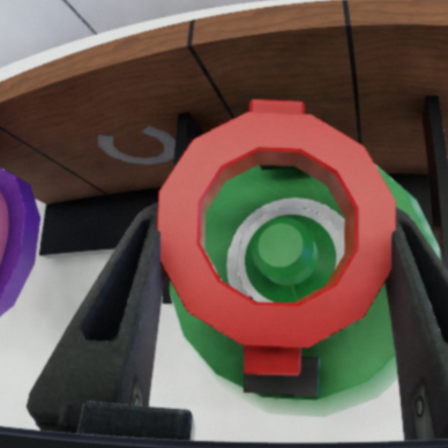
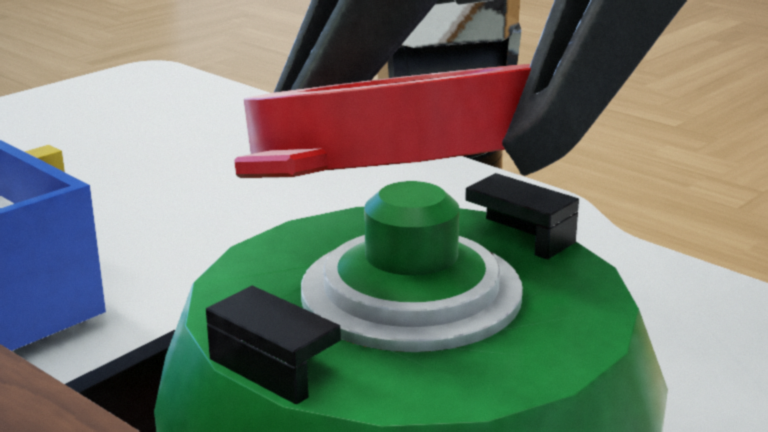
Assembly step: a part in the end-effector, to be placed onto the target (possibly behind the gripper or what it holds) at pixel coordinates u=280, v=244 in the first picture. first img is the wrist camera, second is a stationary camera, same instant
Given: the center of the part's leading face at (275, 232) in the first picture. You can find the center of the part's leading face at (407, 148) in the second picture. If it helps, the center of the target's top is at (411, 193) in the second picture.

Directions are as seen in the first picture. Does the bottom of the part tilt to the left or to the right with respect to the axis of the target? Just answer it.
left
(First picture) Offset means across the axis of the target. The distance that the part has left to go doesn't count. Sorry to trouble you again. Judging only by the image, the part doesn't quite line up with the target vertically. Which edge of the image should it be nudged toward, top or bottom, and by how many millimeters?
Bottom, 0.6 mm
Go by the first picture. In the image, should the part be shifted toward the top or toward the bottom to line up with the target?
Toward the bottom
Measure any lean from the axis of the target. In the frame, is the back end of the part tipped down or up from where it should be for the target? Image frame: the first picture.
down
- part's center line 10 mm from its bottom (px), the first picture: (277, 226)
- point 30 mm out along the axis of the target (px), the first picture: (256, 211)
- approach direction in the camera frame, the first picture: [0.30, 0.07, 0.95]
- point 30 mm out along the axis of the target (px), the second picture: (412, 54)
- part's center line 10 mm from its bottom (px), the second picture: (402, 99)
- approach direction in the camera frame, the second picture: [0.00, 0.91, 0.42]
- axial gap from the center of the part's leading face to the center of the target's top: 10.3 mm
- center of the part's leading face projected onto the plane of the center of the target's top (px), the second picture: (407, 194)
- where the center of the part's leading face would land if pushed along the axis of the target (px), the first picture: (282, 242)
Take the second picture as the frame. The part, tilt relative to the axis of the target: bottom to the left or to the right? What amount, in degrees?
7° right
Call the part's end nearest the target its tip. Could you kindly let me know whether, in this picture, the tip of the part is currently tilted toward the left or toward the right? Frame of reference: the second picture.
The tip is tilted toward the right.
